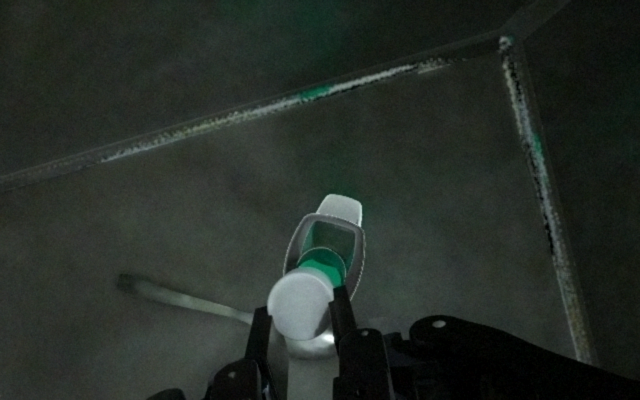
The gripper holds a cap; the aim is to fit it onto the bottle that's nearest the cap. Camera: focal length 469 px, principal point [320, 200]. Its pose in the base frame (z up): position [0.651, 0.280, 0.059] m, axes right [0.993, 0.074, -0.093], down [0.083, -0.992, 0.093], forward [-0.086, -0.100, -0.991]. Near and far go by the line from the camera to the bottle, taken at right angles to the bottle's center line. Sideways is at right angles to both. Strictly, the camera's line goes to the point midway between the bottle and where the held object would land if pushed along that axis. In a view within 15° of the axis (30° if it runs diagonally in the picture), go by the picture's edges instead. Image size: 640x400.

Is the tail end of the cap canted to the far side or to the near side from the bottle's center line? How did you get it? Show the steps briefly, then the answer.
If it were straight, the cap would be seen about 19° from end-on
It's seen about 11° from end-on
Its tail end leans 19 - 11 = 8° to the near side, so its leading end points to the far side
So: Near side
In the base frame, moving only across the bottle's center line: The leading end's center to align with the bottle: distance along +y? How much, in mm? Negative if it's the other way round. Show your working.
Move right ≈ 1.8 mm, along [0.96, -0.29, 0.00]
Move to the far side ≈ -6.1 mm, along [-0.29, -0.96, 0.00]
y: 1.8 × -0.29 + -6.1 × -0.96 = 5.3 mm
So: 5.3
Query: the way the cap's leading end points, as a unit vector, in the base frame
[0.00, -0.13, -0.99]
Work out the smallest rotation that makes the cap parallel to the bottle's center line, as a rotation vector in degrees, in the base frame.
[8, 0, 0]
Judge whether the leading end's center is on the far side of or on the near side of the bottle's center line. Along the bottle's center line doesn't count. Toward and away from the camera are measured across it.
Far side
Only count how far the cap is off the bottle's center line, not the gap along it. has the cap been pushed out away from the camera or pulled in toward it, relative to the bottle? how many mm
pushed out away from the camera, 6.1 mm
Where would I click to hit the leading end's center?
[306, 297]
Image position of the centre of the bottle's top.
[317, 282]
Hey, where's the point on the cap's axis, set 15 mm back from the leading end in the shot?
[301, 305]
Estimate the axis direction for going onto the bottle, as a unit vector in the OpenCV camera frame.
[0.09, -0.09, 0.99]
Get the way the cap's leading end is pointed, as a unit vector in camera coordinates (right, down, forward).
[0.08, 0.04, 1.00]
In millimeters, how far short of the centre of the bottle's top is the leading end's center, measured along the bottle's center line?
3.7 mm
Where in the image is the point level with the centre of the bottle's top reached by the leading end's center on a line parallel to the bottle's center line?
[307, 295]
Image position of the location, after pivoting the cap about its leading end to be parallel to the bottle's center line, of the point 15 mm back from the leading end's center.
[300, 311]
